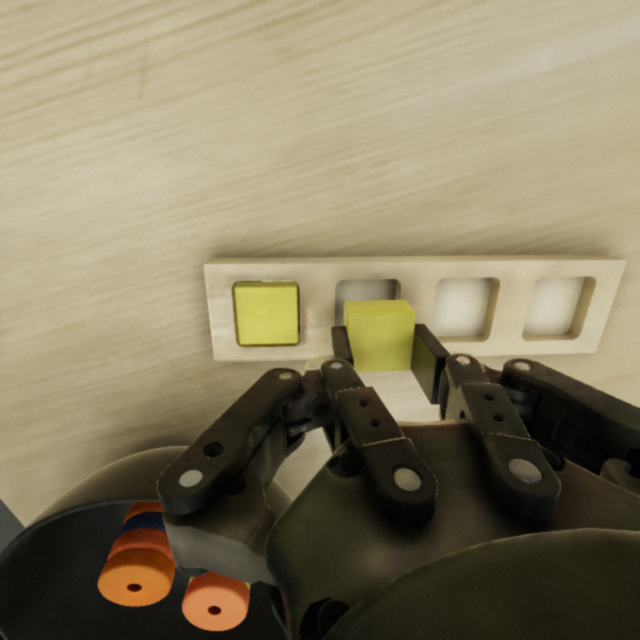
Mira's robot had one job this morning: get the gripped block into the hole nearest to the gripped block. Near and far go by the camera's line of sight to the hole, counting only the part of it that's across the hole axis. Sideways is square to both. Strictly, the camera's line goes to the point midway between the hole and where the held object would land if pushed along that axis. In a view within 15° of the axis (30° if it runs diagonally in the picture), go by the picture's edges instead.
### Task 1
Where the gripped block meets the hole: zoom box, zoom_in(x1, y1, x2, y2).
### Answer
zoom_in(290, 260, 450, 420)
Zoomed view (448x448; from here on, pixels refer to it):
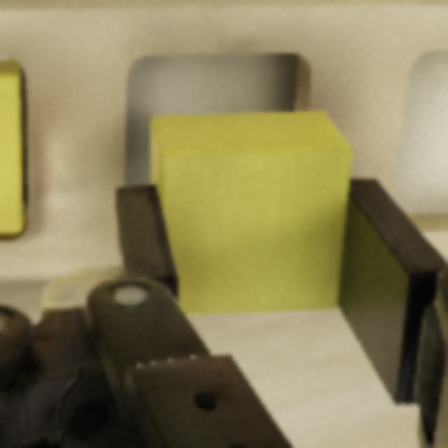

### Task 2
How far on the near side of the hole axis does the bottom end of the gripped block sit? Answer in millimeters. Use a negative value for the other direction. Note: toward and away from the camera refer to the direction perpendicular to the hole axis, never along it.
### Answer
-5.5

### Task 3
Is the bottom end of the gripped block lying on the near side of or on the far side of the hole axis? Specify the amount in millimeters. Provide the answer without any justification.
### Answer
5.5 mm to the far side

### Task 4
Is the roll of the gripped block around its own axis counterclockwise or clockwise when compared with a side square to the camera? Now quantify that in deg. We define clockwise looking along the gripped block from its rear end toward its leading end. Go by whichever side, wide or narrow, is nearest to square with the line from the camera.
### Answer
22.8° clockwise

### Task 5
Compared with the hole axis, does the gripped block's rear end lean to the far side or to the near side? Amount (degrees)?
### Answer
0.7° to the far side
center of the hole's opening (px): (215, 149)
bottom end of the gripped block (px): (234, 190)
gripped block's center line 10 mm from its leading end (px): (245, 215)
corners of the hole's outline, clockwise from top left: (126, 55), (313, 52), (296, 235), (123, 239)
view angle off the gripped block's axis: 27.1°
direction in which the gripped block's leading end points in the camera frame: [-0.04, -0.40, 0.92]
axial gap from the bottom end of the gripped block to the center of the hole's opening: 7.8 mm
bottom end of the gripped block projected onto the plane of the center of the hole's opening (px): (226, 174)
